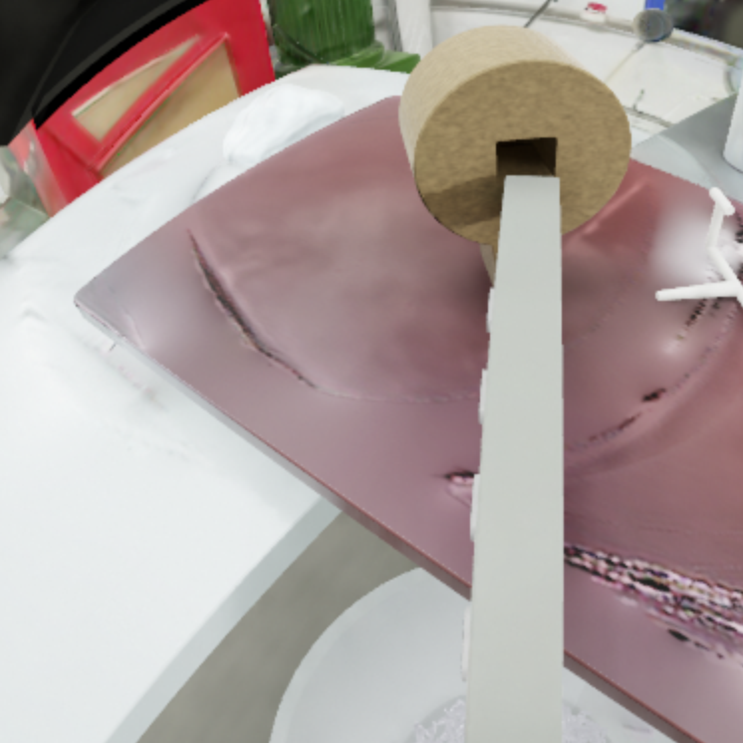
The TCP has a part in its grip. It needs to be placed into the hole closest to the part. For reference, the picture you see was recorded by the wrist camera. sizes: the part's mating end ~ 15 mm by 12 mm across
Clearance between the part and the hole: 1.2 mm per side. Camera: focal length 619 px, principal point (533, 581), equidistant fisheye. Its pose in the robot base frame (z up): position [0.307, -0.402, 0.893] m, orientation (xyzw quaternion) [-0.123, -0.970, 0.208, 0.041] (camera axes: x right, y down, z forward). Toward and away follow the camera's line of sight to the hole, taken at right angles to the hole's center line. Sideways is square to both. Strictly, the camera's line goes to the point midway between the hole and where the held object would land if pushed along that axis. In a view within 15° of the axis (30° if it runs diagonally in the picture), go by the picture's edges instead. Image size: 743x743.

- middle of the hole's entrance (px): (526, 160)
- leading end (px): (531, 192)
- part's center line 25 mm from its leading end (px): (529, 242)
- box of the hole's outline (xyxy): [496, 136, 557, 184]
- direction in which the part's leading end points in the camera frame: [0.02, -0.93, 0.37]
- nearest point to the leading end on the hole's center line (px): (531, 167)
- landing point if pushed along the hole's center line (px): (527, 184)
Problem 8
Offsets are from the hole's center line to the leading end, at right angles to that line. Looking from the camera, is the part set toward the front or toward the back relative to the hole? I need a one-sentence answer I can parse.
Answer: It is set toward the back.
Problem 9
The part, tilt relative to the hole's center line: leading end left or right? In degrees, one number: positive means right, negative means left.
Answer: 15
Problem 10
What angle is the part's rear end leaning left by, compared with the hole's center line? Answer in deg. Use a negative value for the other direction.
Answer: 15
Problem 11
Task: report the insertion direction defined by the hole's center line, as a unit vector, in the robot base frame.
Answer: [0.00, -1.00, 0.00]
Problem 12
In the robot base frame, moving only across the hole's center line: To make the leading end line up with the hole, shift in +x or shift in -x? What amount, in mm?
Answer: 0.4 mm +x
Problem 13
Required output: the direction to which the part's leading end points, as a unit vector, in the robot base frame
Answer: [-0.27, -0.96, 0.05]
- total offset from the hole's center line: 8.3 mm
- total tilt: 16°
